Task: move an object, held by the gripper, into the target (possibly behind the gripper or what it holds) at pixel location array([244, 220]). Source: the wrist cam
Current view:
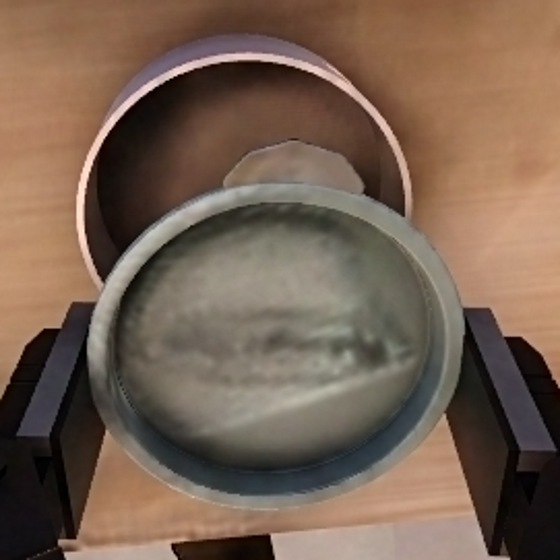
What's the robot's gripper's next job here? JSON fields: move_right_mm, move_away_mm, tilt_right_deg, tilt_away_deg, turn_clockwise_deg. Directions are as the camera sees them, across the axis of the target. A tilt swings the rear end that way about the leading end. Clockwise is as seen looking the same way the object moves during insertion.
{"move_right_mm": -1.3, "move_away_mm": -20.1, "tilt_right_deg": -1, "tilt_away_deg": -1, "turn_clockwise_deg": 0}
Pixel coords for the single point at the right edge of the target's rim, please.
(406, 192)
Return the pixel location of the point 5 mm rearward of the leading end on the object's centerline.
(275, 350)
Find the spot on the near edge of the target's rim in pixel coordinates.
(216, 61)
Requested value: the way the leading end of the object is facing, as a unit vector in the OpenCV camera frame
[-0.04, -0.34, 0.94]
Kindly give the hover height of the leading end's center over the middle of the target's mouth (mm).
7.8 mm
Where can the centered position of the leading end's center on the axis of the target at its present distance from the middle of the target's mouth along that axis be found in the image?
(247, 237)
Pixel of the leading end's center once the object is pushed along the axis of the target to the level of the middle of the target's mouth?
(268, 313)
